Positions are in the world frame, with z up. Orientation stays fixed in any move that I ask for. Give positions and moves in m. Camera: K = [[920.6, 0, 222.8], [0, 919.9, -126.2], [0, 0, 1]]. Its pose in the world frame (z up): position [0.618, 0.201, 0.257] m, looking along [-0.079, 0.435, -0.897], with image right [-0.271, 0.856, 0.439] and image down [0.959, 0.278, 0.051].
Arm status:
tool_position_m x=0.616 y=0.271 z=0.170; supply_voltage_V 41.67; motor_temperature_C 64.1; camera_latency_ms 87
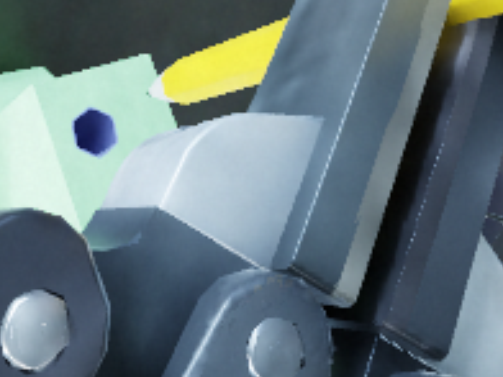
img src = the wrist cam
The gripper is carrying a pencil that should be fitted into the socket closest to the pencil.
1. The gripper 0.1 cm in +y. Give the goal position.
x=0.616 y=0.272 z=0.170
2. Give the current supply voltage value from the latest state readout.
41.67 V
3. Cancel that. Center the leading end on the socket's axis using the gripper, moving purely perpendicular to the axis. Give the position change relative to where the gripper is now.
x=0.000 y=0.000 z=0.000
